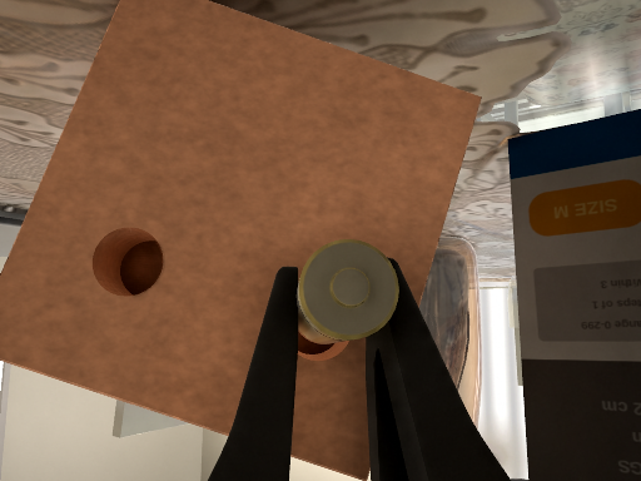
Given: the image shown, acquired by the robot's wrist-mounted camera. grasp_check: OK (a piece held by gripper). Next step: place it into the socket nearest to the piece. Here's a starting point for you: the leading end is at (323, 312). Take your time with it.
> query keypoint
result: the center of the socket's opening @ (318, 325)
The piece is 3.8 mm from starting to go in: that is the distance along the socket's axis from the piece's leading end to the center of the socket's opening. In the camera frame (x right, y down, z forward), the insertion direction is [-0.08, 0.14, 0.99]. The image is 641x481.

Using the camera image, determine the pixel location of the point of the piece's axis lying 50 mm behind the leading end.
(351, 286)

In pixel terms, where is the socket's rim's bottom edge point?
(318, 361)

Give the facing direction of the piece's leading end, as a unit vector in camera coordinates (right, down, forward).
[-0.07, 0.20, 0.98]

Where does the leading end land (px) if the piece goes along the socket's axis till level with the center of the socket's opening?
(322, 312)

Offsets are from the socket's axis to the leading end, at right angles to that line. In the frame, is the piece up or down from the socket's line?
It's up from the line in the frame.

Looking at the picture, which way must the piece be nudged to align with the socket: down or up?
Down

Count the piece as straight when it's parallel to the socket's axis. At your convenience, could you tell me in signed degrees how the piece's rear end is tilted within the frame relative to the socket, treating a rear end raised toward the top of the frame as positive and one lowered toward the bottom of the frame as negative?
+3.5°

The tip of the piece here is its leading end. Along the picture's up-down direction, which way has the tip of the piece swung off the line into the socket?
Downward
